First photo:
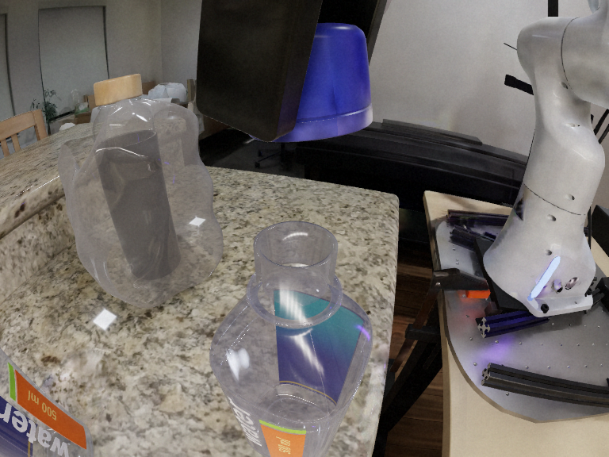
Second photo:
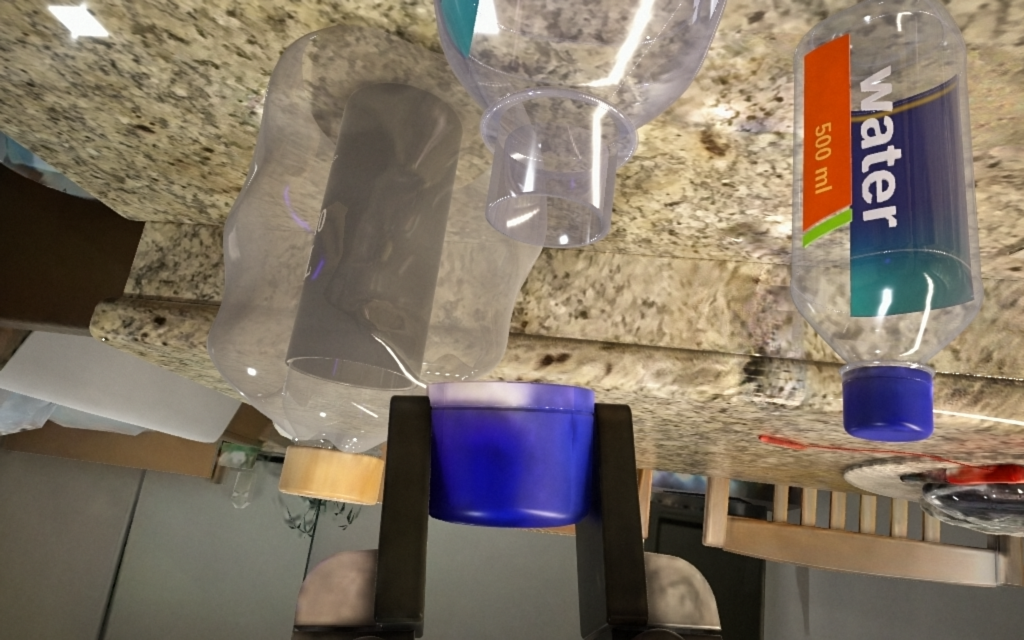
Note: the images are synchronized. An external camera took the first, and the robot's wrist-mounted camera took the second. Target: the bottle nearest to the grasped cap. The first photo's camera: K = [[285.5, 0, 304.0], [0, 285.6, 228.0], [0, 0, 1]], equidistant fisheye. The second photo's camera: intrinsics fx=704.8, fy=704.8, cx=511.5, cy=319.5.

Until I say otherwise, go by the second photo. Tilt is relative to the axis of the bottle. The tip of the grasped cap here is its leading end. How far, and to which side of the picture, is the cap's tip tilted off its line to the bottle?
6° to the left

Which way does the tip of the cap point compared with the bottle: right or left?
Left

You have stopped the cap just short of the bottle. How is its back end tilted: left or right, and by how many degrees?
Right, 6°

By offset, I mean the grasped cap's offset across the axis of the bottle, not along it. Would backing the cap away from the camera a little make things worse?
No

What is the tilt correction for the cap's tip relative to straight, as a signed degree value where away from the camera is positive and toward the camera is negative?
+7°

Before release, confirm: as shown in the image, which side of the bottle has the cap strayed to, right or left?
Left

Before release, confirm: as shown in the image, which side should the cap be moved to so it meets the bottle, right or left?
Right

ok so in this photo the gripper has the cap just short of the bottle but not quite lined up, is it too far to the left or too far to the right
too far to the left
